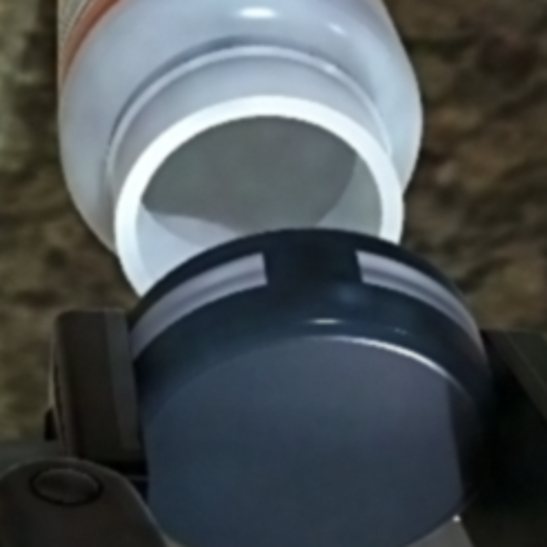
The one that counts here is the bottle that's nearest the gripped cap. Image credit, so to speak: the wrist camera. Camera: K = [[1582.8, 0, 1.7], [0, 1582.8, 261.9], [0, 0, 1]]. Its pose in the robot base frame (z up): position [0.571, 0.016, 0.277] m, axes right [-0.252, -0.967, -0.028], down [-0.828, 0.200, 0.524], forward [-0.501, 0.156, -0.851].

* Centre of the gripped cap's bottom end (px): (292, 363)
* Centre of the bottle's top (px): (258, 225)
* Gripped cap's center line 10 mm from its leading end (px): (303, 432)
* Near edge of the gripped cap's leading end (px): (261, 229)
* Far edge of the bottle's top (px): (283, 341)
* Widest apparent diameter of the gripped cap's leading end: 366 px
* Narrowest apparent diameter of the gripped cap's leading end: 255 px
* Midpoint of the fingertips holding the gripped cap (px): (289, 396)
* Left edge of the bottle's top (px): (117, 256)
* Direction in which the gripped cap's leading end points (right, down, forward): [0.03, -0.66, 0.75]
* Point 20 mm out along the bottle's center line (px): (277, 312)
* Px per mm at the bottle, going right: 8.0
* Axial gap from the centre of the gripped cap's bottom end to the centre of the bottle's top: 34 mm
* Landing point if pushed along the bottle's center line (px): (258, 207)
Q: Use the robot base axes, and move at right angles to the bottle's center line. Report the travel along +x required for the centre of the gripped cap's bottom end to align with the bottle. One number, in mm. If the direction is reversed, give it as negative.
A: -3
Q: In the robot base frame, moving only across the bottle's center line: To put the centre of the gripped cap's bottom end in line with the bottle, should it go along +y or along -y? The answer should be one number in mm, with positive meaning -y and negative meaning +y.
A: 0
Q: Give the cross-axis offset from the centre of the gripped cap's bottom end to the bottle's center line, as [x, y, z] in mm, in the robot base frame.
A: [-2.5, 0.4, 0.0]
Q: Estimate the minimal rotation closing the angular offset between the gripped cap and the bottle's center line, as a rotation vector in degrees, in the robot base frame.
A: [3, 9, 0]
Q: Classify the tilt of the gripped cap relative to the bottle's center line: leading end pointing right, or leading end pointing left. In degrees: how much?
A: 3 degrees right
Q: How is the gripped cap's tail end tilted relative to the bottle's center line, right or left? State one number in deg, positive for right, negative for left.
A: -3
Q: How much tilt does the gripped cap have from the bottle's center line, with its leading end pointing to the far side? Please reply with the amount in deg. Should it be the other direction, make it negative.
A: -9
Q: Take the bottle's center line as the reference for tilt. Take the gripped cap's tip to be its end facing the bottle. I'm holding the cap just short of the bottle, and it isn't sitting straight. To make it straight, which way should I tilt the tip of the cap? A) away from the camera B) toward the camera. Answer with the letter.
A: A
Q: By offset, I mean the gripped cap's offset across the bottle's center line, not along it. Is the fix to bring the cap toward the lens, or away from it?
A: Away from the lens, 3 mm.
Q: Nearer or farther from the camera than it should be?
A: nearer
